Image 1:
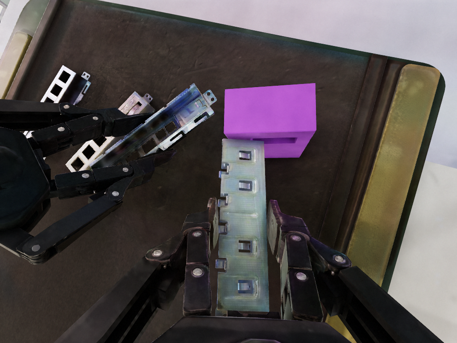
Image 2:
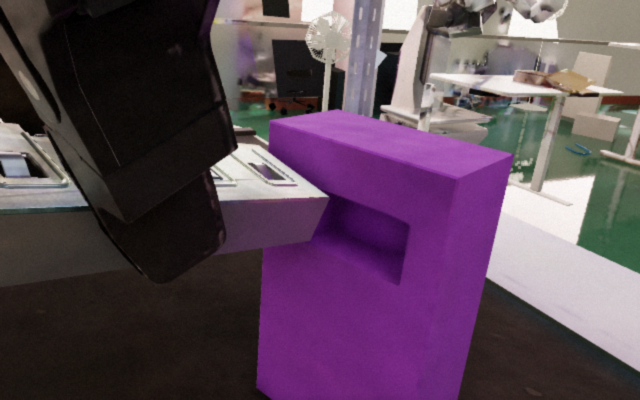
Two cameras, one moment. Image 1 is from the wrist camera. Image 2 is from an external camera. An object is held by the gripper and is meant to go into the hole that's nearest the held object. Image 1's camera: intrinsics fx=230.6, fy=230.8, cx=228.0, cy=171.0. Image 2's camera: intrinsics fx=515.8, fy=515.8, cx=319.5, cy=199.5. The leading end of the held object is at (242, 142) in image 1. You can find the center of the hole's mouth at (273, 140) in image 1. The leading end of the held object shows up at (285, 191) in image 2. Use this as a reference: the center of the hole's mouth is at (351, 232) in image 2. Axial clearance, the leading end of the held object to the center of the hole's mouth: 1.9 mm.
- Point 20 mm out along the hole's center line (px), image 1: (273, 166)
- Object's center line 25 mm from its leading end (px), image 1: (241, 172)
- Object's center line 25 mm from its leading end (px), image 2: (222, 193)
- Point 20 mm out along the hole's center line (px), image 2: (302, 254)
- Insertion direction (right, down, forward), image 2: [0.65, -0.23, 0.72]
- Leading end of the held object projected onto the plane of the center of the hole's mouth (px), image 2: (290, 190)
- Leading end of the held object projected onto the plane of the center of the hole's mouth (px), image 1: (242, 140)
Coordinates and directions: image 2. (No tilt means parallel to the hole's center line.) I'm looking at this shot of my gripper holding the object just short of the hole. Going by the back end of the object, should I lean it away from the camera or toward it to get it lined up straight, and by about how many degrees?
Away from the camera, 7.7°
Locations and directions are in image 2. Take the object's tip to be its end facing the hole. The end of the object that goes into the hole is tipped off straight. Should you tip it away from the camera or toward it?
toward
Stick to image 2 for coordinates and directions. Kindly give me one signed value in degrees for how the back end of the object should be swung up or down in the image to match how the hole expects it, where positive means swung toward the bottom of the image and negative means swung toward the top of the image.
+9.2°
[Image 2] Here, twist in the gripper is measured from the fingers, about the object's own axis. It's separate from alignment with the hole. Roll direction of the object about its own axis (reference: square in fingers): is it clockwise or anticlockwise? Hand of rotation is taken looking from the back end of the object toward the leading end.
Clockwise
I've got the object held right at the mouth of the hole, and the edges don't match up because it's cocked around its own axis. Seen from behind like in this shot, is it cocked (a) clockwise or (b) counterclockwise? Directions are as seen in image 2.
a
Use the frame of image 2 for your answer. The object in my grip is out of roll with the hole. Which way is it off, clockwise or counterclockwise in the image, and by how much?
Clockwise, by 13.9°.
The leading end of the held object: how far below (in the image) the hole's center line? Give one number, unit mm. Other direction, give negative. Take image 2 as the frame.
-17.7
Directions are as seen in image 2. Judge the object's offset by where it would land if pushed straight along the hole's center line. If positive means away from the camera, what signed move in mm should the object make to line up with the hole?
-17.0 mm
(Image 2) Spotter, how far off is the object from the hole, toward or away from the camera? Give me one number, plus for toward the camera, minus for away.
-17.0 mm
